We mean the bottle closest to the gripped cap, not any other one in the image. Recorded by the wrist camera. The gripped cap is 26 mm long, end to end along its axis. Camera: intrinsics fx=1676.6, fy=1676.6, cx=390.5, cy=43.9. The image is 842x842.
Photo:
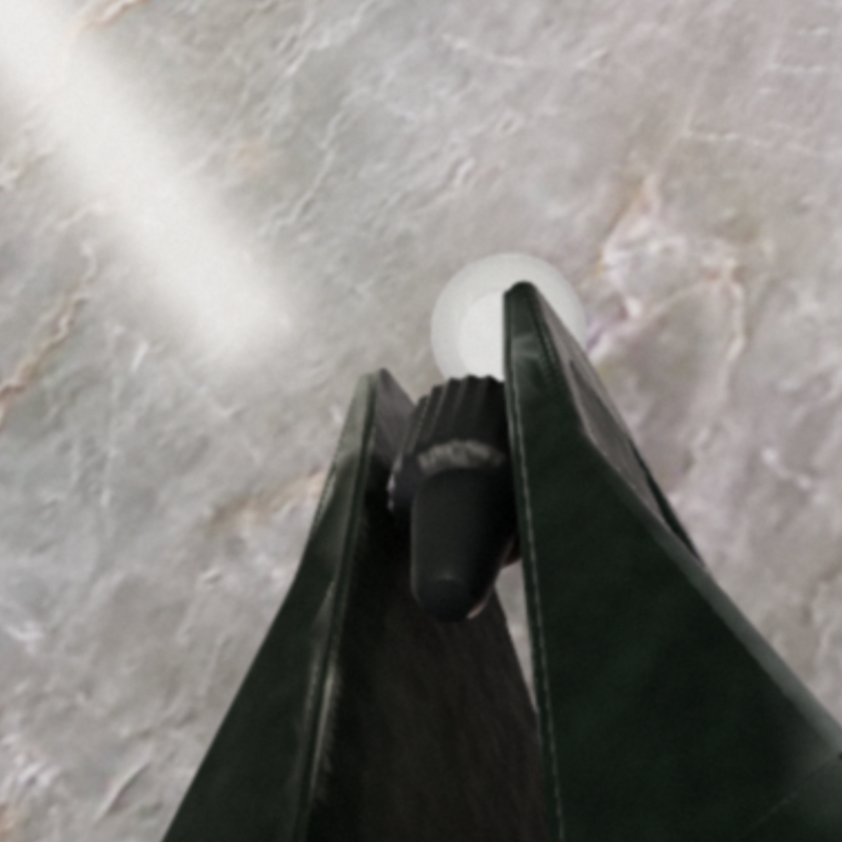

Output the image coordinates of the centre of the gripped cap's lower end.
(481, 442)

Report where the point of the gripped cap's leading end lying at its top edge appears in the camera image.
(477, 373)

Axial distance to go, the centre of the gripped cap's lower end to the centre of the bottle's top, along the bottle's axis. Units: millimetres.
Can't tell exactly when looking along the axis: probably 19 to 40 mm. A side view would help.

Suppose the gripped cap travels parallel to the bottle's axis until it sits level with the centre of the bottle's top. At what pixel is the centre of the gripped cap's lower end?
(490, 406)

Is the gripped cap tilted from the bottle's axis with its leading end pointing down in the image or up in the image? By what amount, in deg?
up, 24°

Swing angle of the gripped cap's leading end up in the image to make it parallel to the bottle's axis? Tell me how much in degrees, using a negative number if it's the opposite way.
-24

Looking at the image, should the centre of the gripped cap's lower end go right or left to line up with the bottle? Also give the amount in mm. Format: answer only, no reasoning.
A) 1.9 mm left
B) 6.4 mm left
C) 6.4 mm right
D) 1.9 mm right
D

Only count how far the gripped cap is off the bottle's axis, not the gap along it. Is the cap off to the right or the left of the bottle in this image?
The left

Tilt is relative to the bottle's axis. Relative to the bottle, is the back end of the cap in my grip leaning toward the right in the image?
No

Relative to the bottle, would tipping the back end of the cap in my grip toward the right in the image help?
Yes

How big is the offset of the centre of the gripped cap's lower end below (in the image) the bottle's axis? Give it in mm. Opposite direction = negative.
7.8

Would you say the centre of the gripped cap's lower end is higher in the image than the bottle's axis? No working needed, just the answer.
no
